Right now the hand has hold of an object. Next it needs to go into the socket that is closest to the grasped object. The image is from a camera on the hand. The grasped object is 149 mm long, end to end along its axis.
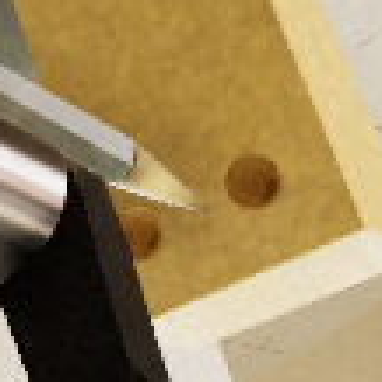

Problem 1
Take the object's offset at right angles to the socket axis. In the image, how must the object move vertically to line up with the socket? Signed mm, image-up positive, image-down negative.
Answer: +6 mm
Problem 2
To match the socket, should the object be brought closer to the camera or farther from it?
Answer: Closer
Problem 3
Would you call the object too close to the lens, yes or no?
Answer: No
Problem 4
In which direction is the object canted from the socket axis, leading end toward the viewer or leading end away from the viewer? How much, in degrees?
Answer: 23 degrees toward
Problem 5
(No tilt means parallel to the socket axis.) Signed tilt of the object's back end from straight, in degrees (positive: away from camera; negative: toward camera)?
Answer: +23°
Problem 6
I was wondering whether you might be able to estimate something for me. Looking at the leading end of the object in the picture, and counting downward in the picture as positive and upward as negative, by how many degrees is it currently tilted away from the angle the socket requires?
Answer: +8°
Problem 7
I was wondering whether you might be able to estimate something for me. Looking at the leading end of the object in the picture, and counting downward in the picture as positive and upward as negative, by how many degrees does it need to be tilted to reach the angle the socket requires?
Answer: -8°
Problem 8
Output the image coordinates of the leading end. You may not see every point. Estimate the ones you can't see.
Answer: x=206, y=211
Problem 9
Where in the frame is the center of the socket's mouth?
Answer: x=252, y=181
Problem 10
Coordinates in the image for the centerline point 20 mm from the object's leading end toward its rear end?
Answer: x=96, y=149
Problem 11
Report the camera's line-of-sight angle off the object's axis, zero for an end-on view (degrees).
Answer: 52
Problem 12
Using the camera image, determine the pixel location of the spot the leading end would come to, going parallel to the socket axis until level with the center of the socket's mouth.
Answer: x=222, y=216
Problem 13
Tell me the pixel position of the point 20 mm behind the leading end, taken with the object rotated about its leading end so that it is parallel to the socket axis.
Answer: x=133, y=185
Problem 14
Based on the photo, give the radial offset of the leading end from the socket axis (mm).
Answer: 6
